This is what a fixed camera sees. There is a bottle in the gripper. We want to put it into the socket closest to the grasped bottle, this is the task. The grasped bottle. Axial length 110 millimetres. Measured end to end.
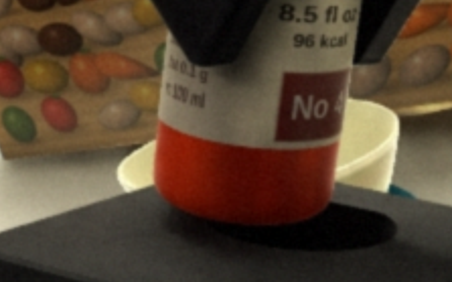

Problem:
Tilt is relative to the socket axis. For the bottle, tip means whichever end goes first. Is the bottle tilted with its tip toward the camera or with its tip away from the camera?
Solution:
It's tilted 2° with its tip away from the camera.
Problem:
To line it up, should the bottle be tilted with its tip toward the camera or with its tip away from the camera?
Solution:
Tilt it 2° with its tip toward the camera.
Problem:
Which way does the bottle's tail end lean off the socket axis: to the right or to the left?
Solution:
right
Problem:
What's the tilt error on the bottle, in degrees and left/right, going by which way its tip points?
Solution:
2° left
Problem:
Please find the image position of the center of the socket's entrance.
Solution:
[301, 220]
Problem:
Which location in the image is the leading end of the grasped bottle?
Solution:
[241, 200]
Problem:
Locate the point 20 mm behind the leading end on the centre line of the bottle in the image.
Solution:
[254, 94]
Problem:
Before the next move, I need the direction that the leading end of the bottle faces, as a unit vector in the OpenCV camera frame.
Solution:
[-0.14, 0.97, 0.19]
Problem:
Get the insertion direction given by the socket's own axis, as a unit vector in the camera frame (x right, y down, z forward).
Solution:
[-0.10, 0.98, 0.15]
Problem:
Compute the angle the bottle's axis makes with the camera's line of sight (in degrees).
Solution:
72
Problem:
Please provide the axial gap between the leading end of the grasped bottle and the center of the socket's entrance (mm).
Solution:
3
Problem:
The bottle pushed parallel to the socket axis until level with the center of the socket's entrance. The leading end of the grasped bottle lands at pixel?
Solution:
[240, 217]
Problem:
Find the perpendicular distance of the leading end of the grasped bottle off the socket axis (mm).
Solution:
11
